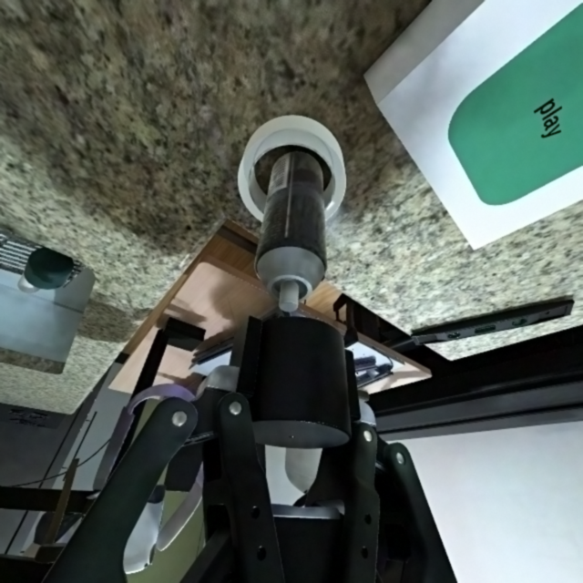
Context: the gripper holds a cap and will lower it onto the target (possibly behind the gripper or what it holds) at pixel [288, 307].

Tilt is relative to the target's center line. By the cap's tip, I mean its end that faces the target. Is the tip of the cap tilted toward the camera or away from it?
away

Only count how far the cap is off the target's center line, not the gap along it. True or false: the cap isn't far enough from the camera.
True

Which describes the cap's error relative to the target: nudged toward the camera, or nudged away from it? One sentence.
It's nudged toward the camera.

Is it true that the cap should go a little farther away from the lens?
Yes

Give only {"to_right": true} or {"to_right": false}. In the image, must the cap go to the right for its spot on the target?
{"to_right": false}
